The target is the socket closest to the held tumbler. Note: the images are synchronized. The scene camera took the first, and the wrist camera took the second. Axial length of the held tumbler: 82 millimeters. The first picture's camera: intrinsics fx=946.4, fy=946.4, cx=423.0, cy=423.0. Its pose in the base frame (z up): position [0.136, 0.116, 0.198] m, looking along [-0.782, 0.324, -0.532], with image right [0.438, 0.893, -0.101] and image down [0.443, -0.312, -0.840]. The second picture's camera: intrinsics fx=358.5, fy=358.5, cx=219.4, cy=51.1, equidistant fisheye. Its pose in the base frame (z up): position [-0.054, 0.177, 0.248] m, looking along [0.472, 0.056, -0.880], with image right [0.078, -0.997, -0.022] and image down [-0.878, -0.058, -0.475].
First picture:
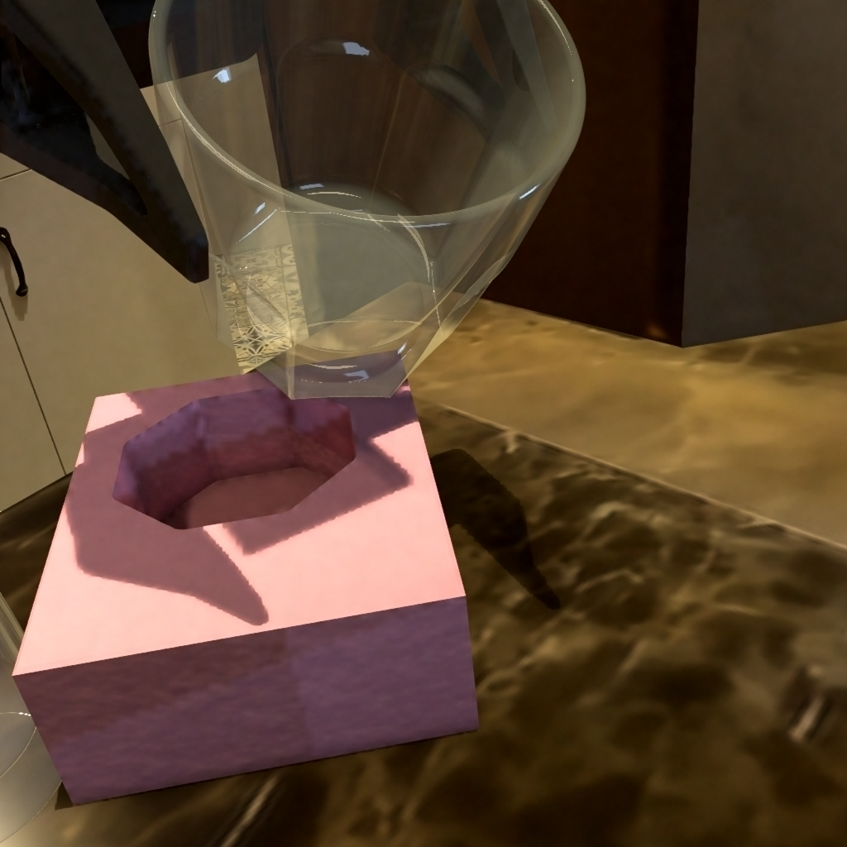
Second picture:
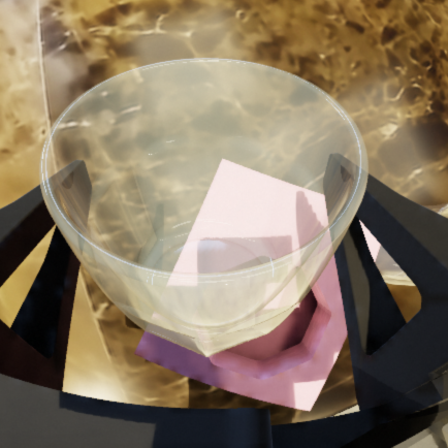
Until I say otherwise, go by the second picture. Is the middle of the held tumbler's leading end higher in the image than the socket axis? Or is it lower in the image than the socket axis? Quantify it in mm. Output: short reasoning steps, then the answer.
Leading end at (208,285), socket at (262,320)
Gap along the axis ≈ 50.7 mm
Pushed straight in, it lands at (213,271)
Its miss has a component of 49.6 px up in the image
Scale that way ≈ 1.72 px/mm
Offset = 49.6 / 1.72 = 28.8 mm
Answer: Higher, 28.8 mm

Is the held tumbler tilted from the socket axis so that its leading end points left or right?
Left

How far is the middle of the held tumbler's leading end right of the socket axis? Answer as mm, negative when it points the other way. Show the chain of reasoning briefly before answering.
Leading end at (208,285), socket at (262,320)
Gap along the axis ≈ 50.7 mm
Pushed straight in, it lands at (213,271)
Its miss has a component of 49.6 px left
Scale that way ≈ 1.9 px/mm
Offset = 49.6 / 1.9 = 26.1 mm
Answer: -26.1

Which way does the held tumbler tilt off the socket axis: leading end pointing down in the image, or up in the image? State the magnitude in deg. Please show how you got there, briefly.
Leading end at (208,285)
50 mm back along its center line: (205,212)
If it were straight, that would be at (198,313)
The difference has a component of 98.2 px up in the image
At about 3.39 px/mm, that's 98.2 / 3.39 = 29.0 mm
Its tail end leans asin(29.0 / 50) = 35° that way, so its leading end points down in the image
Answer: Down, 35°
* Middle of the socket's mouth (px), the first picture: (236,450)
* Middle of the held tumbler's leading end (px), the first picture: (330,299)
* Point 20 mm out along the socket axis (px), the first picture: (222,392)
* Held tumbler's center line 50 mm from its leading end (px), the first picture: (355,168)
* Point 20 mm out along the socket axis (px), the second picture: (266,329)
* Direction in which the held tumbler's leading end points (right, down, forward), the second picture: [-0.01, 0.90, 0.44]
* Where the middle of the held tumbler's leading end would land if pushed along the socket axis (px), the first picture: (358,461)
